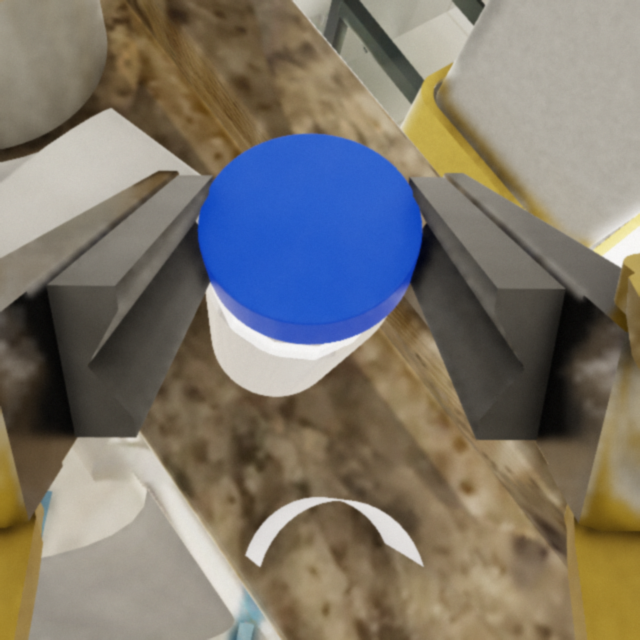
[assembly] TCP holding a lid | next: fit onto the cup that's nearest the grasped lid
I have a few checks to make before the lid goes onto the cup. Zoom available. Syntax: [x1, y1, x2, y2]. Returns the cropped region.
[90, 60, 400, 370]
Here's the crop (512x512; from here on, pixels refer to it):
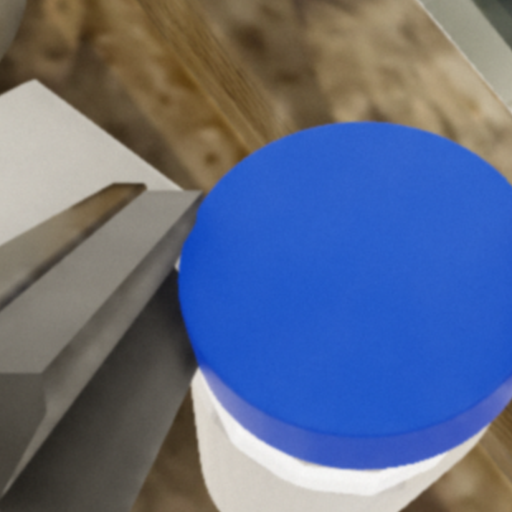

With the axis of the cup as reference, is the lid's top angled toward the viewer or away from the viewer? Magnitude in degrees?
2.2° away

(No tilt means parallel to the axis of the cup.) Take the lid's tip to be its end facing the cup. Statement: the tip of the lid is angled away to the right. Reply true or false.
true

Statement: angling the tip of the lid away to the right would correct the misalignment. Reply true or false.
false

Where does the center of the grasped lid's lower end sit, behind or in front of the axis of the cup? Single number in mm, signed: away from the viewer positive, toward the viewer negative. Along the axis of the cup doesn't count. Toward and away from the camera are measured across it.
2.8
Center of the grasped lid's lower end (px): [364, 308]
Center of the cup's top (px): [349, 343]
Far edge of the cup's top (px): [396, 226]
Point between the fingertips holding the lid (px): [365, 264]
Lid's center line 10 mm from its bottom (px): [363, 266]
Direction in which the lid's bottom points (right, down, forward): [-0.01, 0.40, 0.92]
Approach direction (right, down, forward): [-0.18, 0.30, 0.93]
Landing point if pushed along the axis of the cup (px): [357, 326]
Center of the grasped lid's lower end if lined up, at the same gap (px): [356, 326]
